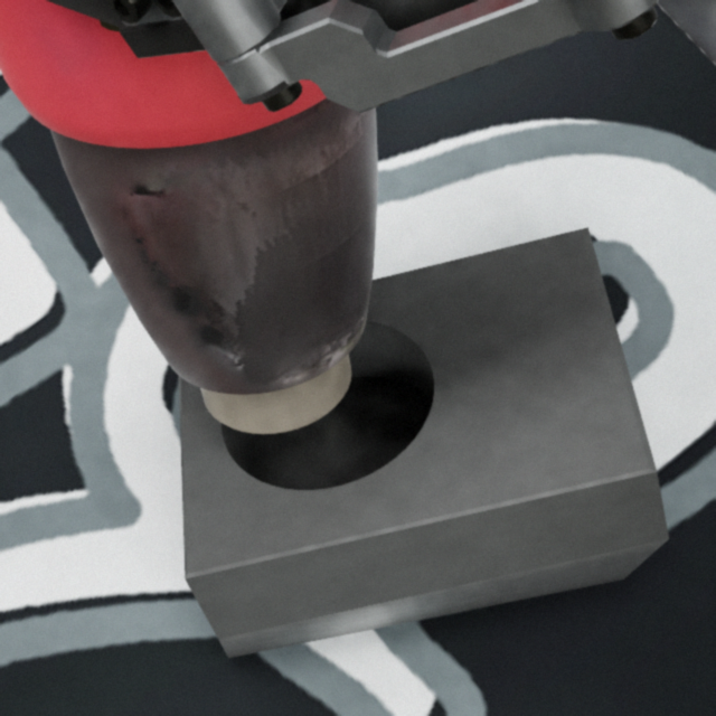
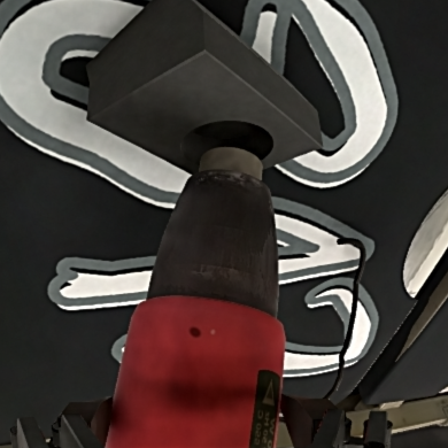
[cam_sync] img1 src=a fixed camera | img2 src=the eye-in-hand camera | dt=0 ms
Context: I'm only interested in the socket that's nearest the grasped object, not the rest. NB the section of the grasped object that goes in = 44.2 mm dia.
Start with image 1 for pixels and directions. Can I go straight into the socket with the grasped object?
Not yet. Tilt the grasped object's back end 7.5° left and 5.9° toward the camera, pivoting on its leading end. Shift the grasped object 8.2 mm right and 6.3 mm toward the camera. Then guide it straight in.
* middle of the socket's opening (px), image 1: (326,401)
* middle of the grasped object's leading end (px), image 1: (277,385)
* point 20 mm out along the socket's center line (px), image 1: (301,339)
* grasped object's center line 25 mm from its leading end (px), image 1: (256,292)
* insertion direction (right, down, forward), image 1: [0.24, 0.65, 0.72]
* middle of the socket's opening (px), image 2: (227,146)
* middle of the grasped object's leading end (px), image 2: (231,162)
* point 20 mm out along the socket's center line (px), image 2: (229,181)
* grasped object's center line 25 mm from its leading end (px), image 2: (225,206)
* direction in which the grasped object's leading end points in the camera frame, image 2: [0.16, -0.95, 0.27]
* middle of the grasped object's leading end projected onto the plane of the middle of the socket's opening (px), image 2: (231,156)
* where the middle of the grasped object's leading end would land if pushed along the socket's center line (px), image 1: (282,396)
